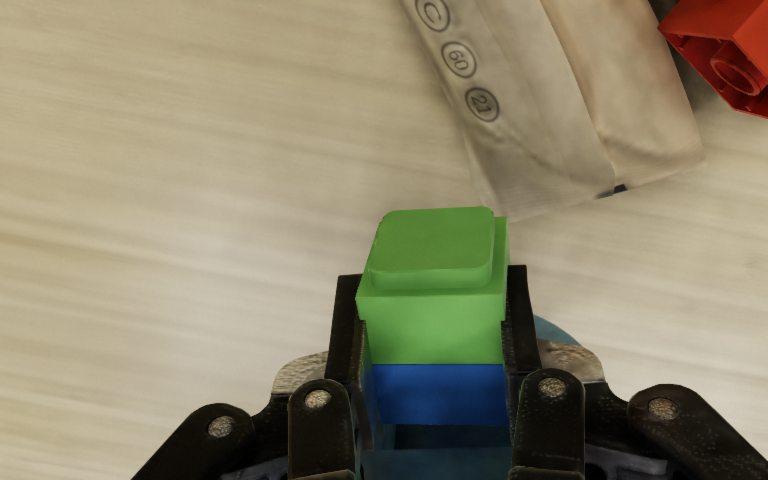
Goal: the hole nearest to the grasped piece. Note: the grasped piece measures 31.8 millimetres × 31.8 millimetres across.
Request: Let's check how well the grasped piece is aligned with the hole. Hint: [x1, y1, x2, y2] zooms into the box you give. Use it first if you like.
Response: [260, 100, 640, 480]
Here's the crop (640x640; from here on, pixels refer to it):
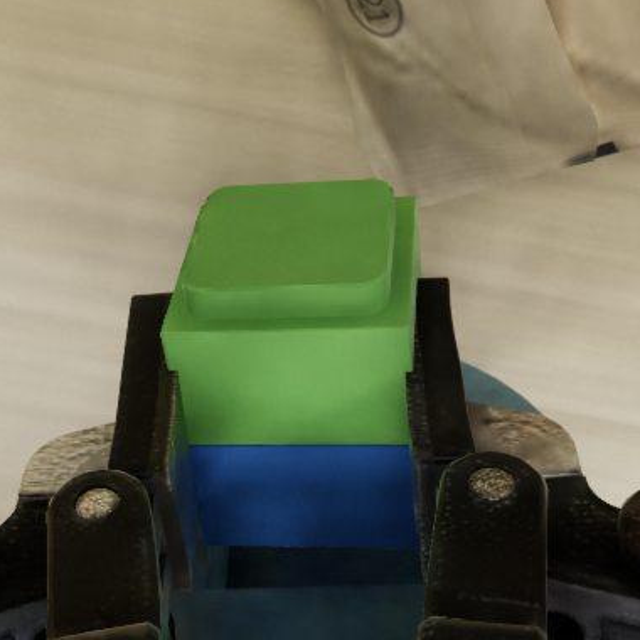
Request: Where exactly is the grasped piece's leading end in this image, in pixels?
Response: [323, 470]
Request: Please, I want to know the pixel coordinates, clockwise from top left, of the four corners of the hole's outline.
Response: [219, 433], [418, 424], [431, 583], [203, 589]
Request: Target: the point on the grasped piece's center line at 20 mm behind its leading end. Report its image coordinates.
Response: [309, 366]
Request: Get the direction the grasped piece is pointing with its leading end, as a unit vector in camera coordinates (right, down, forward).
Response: [0.15, 0.84, 0.52]
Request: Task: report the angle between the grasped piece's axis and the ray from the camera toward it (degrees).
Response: 47.5
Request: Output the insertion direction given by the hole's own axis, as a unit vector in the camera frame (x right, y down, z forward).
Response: [0.14, 0.82, 0.56]
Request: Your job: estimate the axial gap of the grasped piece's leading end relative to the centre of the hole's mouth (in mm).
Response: 4.9
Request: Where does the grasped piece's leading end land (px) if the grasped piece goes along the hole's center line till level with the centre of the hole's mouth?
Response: [326, 493]
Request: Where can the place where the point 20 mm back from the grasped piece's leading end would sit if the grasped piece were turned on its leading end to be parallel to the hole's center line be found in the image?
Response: [311, 369]
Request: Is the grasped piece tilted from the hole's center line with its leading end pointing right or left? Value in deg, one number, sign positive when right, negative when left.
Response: 0.7
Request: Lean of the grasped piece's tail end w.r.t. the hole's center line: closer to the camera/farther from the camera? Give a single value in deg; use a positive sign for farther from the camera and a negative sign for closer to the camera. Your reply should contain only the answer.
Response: 2.4
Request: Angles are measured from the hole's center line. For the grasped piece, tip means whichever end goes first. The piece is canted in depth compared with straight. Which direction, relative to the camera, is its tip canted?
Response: Toward the camera
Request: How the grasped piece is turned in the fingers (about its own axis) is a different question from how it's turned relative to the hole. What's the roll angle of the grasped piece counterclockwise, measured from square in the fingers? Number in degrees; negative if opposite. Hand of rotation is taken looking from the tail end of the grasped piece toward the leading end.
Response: -5.9
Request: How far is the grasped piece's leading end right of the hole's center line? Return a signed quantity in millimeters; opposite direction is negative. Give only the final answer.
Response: 1.5
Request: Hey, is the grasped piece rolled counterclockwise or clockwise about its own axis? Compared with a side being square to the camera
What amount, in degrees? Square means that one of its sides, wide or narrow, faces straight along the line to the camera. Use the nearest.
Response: 10.4° clockwise
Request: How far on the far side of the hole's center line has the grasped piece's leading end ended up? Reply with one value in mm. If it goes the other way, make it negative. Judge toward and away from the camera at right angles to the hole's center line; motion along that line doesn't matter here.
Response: 1.7
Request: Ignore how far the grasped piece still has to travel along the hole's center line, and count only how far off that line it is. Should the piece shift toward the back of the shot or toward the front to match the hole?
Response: Toward the front
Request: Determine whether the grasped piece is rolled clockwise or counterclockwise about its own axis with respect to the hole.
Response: clockwise
